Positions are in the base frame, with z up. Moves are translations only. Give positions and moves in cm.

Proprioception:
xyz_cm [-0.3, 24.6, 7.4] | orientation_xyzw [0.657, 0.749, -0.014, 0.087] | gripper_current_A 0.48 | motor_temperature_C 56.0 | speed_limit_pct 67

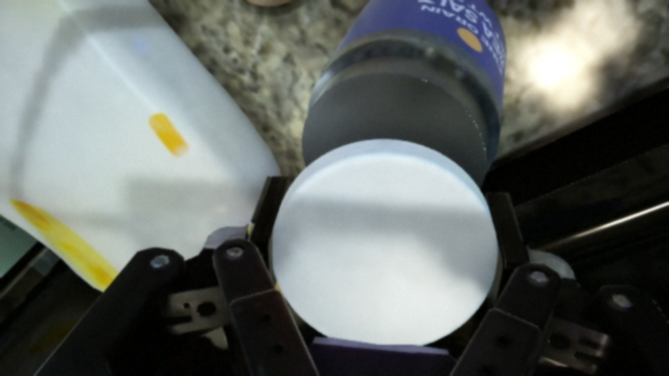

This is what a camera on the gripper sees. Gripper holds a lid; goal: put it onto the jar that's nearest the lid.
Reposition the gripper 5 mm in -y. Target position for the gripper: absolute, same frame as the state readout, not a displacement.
[-0.3, 24.1, 7.4]
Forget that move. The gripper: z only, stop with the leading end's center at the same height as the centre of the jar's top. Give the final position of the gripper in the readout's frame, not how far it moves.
[-0.3, 24.6, 5.6]
